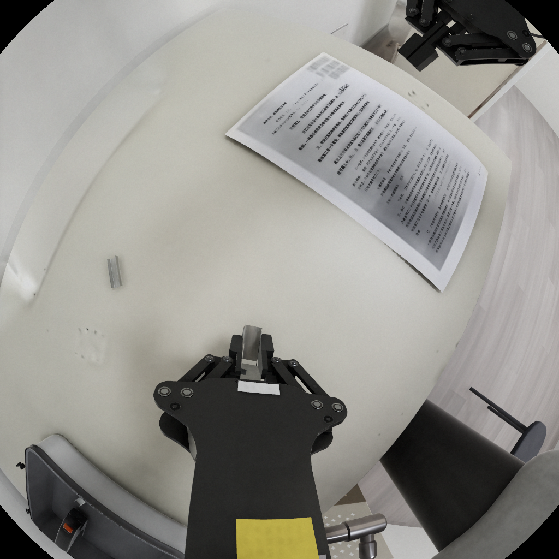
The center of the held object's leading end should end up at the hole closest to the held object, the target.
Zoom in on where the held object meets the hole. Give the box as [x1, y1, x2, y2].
[180, 310, 280, 410]
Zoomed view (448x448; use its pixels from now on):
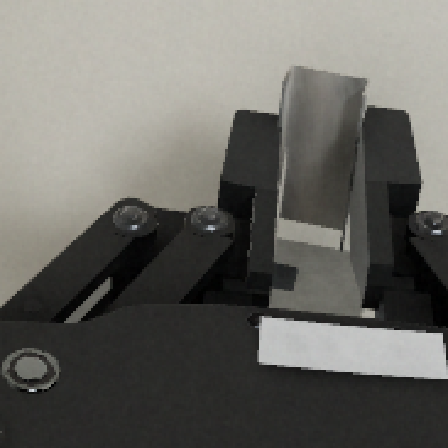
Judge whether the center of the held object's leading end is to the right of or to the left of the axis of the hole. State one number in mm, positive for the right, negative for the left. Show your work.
Leading end at (306,233), hole at (255,271)
Gap along the axis ≈ 9.7 mm
Pushed straight in, it lands at (300,281)
Its miss has a component of 45.6 px to the right
Scale that way ≈ 6.12 px/mm
Offset = 45.6 / 6.12 = 7.5 mm
Final answer: 7.5
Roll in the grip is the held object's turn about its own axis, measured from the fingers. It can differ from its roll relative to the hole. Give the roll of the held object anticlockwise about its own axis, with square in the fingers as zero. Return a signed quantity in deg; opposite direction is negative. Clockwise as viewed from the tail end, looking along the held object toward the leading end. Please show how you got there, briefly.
Across its leading end, its midline runs from (268,225) to (345,240)
Square in the fingers, that would run from (268,229) to (345,237)
So it's rolled about 10° clockwise
Final answer: -10
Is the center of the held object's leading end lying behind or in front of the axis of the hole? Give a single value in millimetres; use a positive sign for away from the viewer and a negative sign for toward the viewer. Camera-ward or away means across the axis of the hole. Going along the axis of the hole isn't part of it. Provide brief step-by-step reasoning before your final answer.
Leading end at (306,233), hole at (255,271)
Gap along the axis ≈ 9.7 mm
Pushed straight in, it lands at (300,281)
Its miss has a component of 4.0 px toward the viewer
Scale that way ≈ 3.45 px/mm
Offset = 4.0 / 3.45 = 1.2 mm
Final answer: -1.2
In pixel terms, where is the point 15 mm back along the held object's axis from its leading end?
(317,153)
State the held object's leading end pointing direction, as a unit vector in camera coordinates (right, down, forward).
[-0.16, 0.96, 0.23]
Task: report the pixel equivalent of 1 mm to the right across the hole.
6.1
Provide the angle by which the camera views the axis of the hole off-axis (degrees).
55
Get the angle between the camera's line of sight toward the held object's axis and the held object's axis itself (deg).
56
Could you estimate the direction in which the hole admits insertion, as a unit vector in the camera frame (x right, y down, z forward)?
[-0.16, 0.96, 0.22]
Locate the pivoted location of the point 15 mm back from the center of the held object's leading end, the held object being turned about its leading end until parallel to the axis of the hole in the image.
(317,152)
